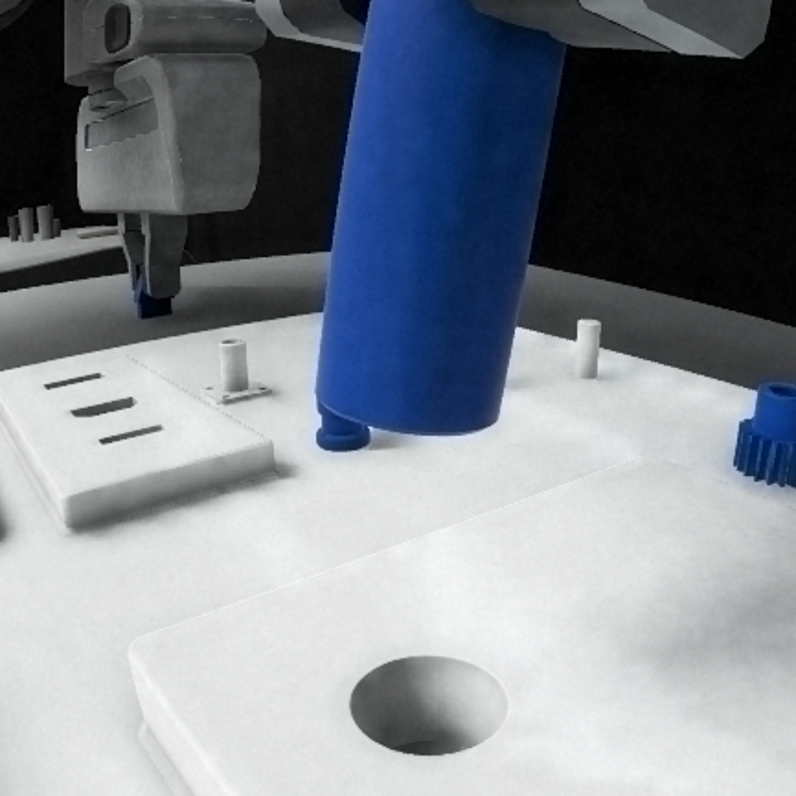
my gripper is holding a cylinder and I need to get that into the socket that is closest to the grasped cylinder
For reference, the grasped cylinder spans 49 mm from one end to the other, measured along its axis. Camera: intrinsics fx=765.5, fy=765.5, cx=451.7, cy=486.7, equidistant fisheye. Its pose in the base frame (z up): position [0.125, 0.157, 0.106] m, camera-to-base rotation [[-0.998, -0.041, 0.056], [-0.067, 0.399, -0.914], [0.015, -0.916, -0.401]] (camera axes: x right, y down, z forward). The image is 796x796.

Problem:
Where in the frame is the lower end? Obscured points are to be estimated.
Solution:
(406, 406)

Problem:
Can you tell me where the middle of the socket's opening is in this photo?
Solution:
(429, 700)

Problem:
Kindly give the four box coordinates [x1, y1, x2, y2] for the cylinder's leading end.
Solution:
[314, 379, 497, 438]

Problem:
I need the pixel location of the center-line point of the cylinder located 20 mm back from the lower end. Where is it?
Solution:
(442, 175)

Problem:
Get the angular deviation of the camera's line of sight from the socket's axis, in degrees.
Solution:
50

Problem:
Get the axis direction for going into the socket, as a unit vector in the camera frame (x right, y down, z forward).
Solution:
[-0.02, 0.92, 0.40]

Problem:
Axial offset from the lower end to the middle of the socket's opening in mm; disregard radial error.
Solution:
32.9 mm

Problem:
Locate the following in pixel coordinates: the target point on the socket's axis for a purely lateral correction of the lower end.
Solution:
(429, 404)

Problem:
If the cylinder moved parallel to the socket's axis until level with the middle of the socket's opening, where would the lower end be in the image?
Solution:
(410, 703)

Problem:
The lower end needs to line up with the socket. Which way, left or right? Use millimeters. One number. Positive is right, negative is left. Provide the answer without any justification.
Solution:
2.0

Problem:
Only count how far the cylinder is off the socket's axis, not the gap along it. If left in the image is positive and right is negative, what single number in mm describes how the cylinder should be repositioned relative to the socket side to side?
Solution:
-2.0 mm

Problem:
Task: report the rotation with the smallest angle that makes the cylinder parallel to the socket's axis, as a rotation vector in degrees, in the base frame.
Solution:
[-2, 8, 0]

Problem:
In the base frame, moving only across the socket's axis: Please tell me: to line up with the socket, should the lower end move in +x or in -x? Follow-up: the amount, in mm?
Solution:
2.0 mm -x

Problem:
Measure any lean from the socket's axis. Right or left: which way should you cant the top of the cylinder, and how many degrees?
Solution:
Left, 8 degrees

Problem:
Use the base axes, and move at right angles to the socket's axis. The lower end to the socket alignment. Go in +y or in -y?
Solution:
-y
